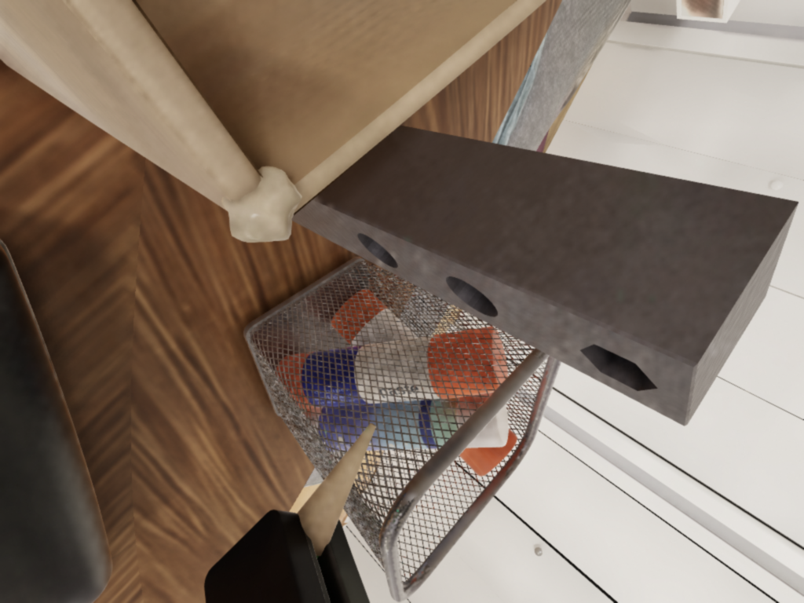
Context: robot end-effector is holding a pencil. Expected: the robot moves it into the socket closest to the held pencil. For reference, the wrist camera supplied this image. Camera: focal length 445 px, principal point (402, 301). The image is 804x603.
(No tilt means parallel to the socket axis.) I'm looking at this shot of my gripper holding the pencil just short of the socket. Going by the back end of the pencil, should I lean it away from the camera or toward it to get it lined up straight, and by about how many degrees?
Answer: Toward the camera, 5°

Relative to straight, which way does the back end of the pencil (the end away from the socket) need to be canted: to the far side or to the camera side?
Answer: Camera side

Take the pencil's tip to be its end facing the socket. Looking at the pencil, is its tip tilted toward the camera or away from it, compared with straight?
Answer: toward

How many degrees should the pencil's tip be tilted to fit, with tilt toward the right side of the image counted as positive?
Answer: 7°

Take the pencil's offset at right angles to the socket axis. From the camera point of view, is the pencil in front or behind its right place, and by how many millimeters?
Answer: In front, 1.6 mm

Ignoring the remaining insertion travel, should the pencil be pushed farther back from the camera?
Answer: Yes.

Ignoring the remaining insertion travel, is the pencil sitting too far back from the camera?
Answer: No.
